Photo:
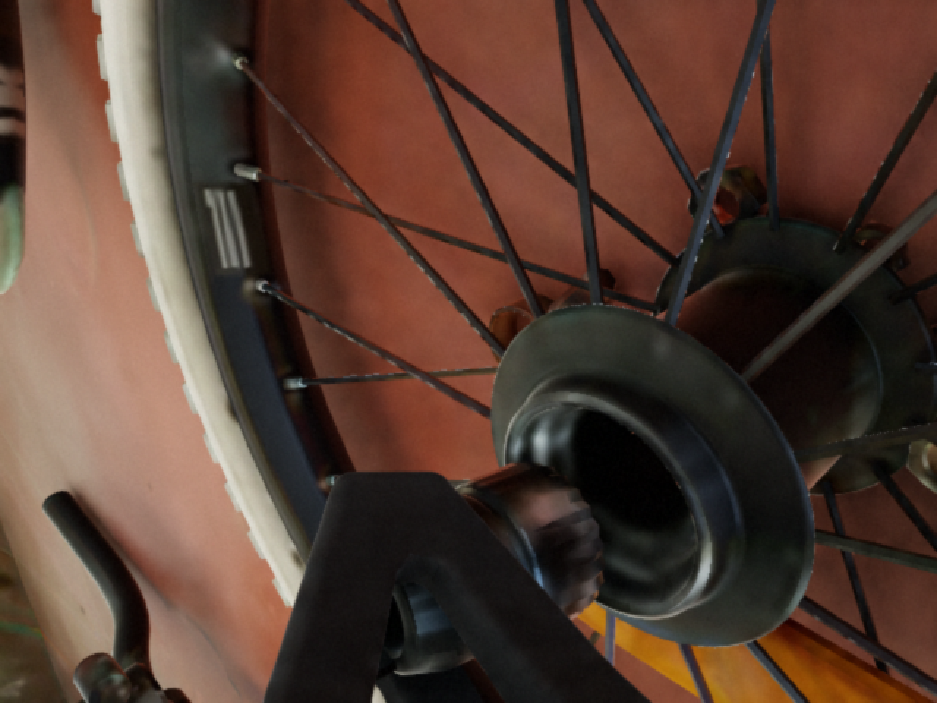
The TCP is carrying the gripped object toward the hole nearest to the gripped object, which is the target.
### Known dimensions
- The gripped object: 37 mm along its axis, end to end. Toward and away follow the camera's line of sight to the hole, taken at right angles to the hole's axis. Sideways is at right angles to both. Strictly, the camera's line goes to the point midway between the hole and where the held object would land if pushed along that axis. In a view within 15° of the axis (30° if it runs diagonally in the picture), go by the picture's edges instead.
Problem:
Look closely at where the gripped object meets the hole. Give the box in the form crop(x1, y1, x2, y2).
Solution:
crop(290, 173, 820, 703)
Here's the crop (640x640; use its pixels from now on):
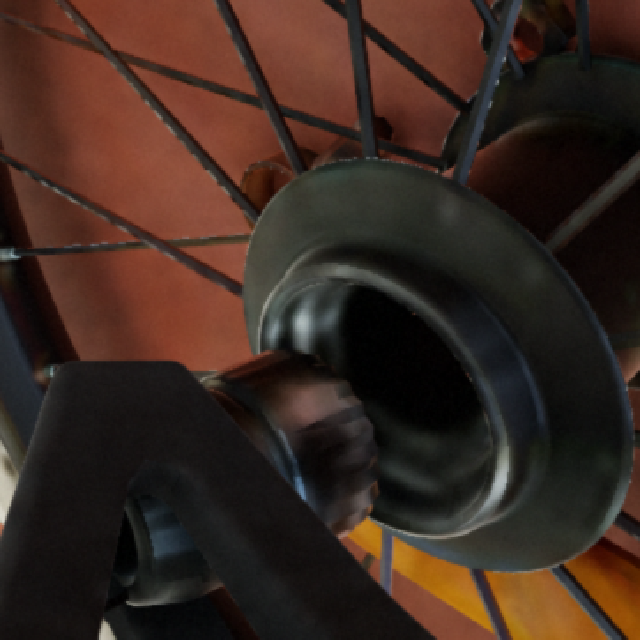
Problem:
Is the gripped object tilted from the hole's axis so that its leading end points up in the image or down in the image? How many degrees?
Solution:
Down, 11.6 degrees
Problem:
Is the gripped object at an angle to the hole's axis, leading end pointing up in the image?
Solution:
No
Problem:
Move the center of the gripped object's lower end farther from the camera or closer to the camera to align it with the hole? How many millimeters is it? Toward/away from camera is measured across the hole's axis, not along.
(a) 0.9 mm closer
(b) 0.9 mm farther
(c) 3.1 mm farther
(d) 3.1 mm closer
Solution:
d
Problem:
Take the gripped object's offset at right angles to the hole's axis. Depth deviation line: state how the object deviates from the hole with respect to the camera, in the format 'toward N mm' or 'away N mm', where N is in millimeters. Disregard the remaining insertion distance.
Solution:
away 3.1 mm
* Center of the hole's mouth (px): (367, 407)
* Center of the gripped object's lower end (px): (321, 434)
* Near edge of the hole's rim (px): (443, 346)
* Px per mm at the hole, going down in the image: 8.2
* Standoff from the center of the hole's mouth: 6.1 mm
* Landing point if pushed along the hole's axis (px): (350, 410)
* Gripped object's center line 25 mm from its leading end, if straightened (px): (177, 548)
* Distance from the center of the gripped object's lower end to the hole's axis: 3.3 mm
